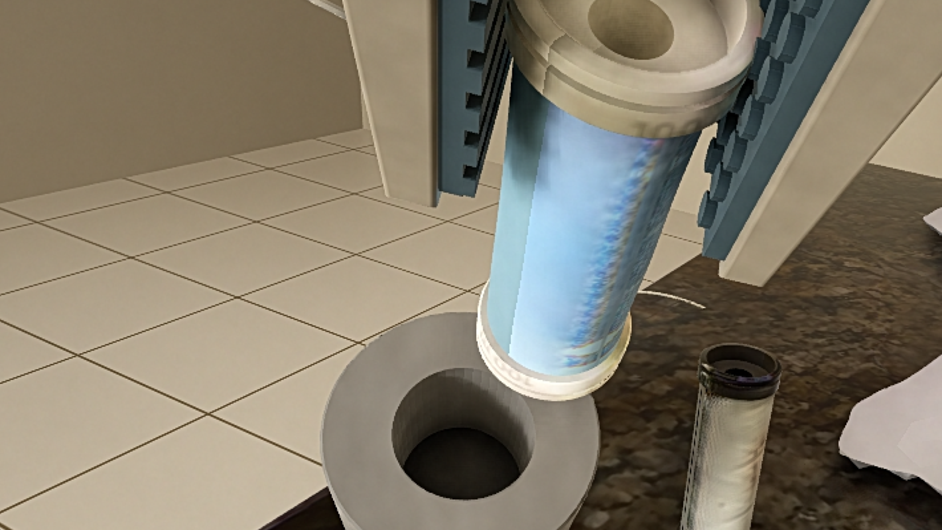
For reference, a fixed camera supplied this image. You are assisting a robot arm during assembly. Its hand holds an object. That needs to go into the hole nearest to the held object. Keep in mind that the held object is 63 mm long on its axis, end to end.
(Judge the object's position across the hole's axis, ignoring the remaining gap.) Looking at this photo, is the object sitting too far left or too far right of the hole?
It's sitting too far right.
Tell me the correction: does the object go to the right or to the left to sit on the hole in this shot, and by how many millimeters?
To the left, 10.2 millimeters
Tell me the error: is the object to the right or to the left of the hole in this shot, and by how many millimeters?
To the right, 10.2 millimeters
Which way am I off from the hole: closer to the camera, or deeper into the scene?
Deeper into the scene.
